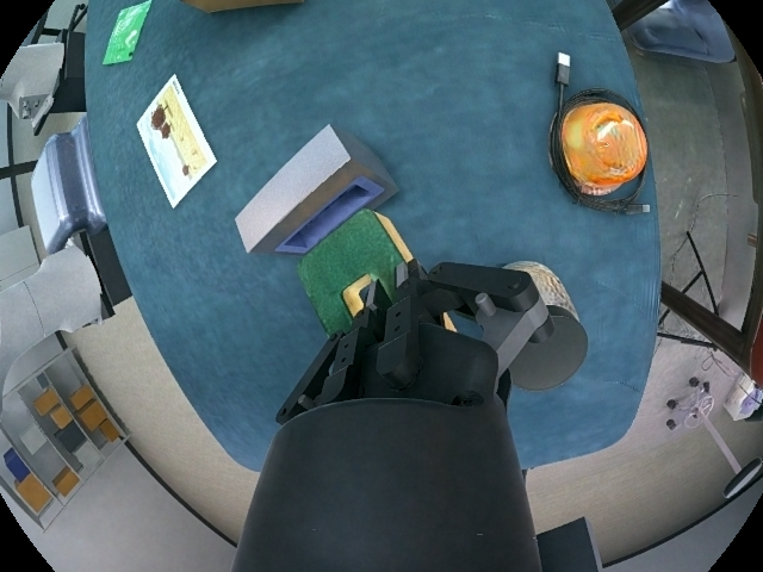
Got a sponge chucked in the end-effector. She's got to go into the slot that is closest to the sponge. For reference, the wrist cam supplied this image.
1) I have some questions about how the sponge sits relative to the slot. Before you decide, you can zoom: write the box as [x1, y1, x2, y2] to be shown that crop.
[220, 140, 430, 350]
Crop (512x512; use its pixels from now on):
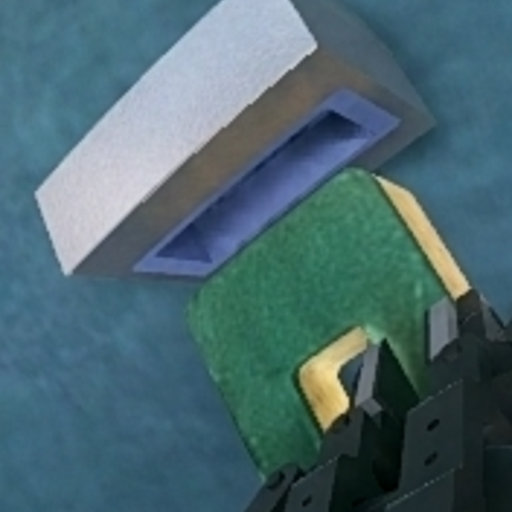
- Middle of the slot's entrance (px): (263, 193)
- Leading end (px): (288, 240)
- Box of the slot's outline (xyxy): [152, 107, 377, 263]
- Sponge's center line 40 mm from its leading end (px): (351, 355)
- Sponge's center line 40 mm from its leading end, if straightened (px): (351, 357)
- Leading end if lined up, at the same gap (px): (291, 246)
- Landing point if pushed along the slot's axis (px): (260, 186)
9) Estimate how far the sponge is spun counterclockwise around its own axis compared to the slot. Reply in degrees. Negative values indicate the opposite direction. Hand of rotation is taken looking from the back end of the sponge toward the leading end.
-1.6
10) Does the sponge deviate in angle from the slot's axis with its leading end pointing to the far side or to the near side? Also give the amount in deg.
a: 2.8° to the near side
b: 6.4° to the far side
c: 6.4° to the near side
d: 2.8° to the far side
d
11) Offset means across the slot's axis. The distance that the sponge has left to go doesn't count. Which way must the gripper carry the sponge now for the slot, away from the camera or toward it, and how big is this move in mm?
Away from the camera, 5.5 mm.
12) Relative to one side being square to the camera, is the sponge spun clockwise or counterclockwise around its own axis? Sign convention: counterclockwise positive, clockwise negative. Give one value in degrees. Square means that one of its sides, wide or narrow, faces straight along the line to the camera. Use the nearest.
23.7
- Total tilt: 2.8°
